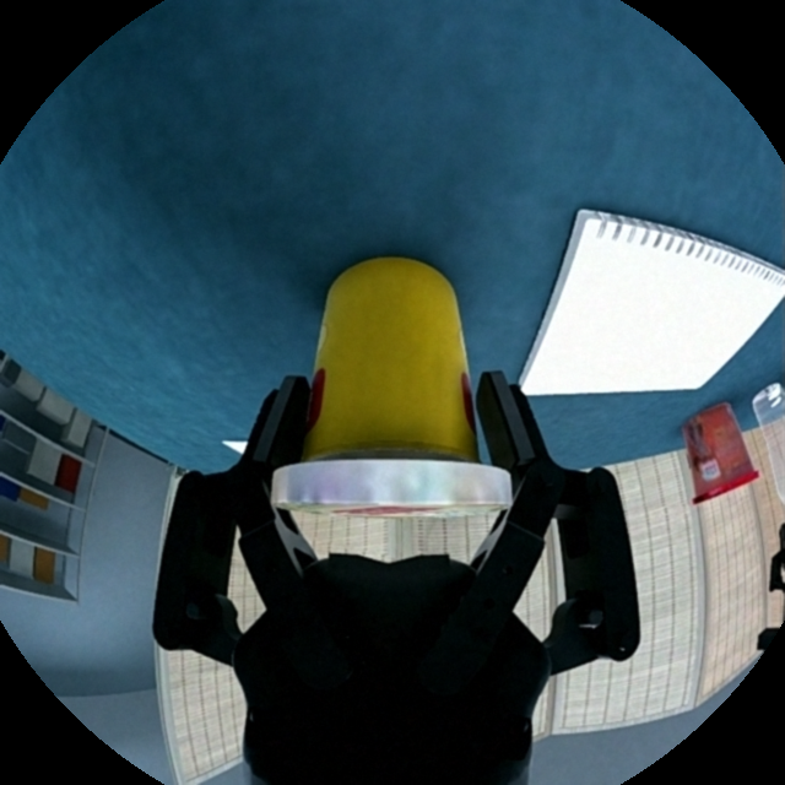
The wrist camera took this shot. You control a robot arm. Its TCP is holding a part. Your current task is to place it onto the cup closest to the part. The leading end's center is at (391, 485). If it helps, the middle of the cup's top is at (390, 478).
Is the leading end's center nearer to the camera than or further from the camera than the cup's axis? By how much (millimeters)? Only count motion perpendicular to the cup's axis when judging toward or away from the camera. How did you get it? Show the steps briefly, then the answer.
Leading end at (391, 485), cup at (390, 478)
Gap along the axis ≈ 6.7 mm
Pushed straight on, it lands at (391, 464)
Its miss has a component of 14.3 px nearer to the camera
Scale that way ≈ 0.77 px/mm
Offset = 14.3 / 0.77 = 18.6 mm
So: 18.6 mm nearer
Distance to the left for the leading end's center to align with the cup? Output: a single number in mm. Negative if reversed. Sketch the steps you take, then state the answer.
Leading end at (391, 485), cup at (390, 478)
Gap along the axis ≈ 6.7 mm
Pushed straight on, it lands at (391, 464)
Its miss has a component of 1.0 px to the right
Scale that way ≈ 2.95 px/mm
Offset = 1.0 / 2.95 = 0.3 mm
So: 0.3
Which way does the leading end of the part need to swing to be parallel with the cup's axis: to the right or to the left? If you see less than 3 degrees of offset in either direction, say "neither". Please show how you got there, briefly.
Leading end at (391, 485)
10 mm back along its center line: (391, 517)
If it were straight, that would be at (391, 517)
The difference has a component of 0.2 px to the left
At about 3.37 px/mm, that's 0.2 / 3.37 = 0.1 mm
Its tail end leans asin(0.1 / 10) = 1° that way, so its leading end points to the right
So: neither
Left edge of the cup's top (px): (301, 475)
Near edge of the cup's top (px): (390, 447)
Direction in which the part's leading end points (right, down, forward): [0.01, -0.90, 0.43]
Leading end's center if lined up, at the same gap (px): (390, 496)
